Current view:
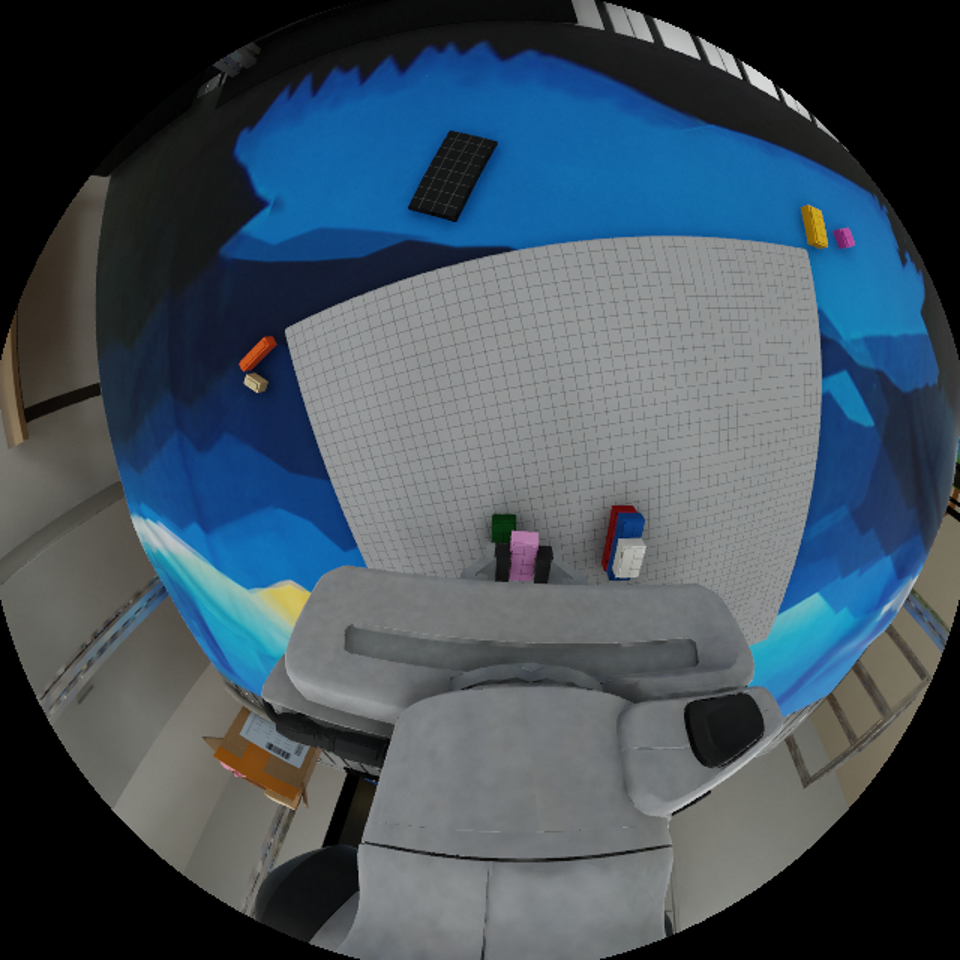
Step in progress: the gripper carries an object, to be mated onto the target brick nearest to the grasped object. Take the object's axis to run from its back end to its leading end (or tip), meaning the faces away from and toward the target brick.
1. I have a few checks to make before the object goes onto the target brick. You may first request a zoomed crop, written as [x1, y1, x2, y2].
[430, 450, 580, 600]
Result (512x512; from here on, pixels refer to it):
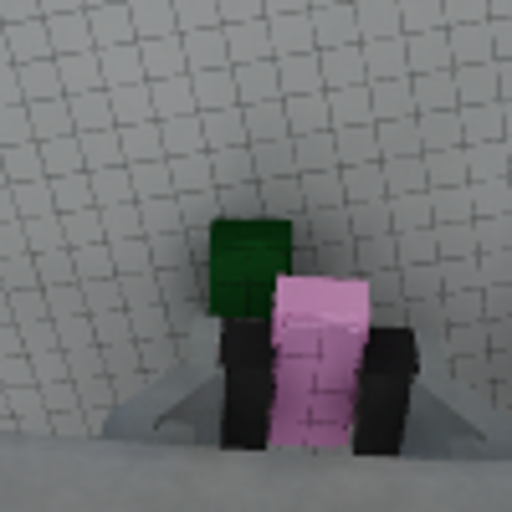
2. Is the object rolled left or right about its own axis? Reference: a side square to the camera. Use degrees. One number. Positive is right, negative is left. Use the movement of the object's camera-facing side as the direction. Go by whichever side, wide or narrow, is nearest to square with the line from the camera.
6
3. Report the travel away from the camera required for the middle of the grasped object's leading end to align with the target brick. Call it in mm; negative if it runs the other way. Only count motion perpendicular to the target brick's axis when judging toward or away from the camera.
3.1
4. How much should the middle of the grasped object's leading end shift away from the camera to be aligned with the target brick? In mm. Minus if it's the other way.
3.1
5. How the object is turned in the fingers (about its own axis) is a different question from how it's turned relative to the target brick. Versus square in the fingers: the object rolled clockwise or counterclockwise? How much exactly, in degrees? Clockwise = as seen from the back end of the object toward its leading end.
Clockwise, 1°
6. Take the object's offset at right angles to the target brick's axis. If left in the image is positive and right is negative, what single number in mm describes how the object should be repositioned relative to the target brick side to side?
+12.3 mm
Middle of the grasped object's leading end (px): (313, 345)
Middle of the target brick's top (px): (248, 319)
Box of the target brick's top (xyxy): [211, 251, 288, 383]
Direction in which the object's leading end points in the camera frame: [0.10, -0.51, 0.85]
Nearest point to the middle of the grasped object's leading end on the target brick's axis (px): (245, 358)
